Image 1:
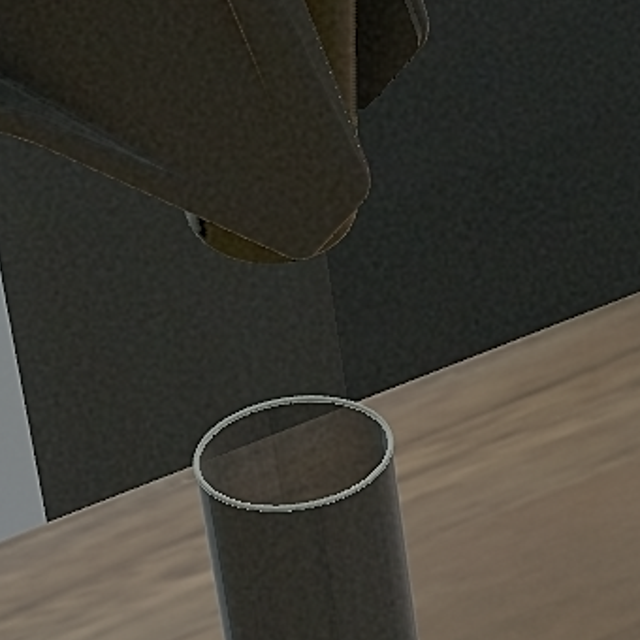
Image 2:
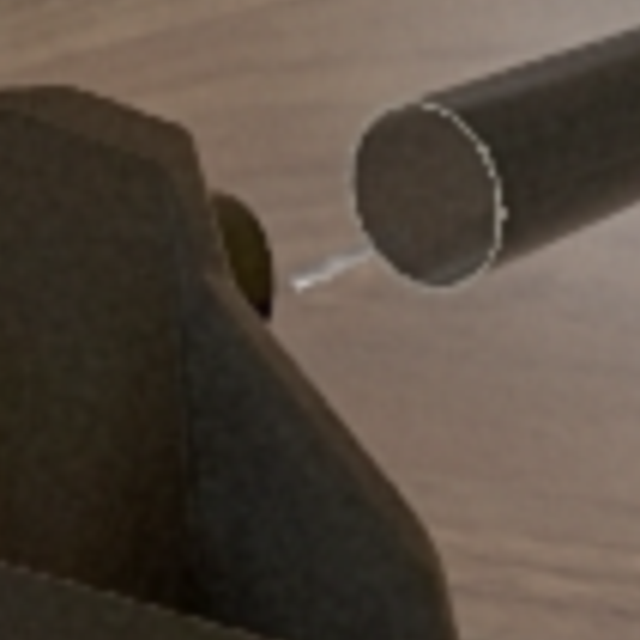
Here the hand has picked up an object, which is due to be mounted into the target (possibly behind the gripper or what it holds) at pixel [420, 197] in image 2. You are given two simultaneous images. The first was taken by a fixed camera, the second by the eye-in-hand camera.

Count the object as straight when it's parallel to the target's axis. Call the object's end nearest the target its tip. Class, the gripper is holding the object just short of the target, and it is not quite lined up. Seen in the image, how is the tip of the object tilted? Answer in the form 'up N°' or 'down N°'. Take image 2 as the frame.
down 14°

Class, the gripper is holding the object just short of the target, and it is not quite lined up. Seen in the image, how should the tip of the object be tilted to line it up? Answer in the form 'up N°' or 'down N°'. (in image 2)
up 14°

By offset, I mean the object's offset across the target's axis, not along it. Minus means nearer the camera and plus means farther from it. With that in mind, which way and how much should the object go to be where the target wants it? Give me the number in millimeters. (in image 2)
-1.9 mm

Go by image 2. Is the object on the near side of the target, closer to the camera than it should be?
No
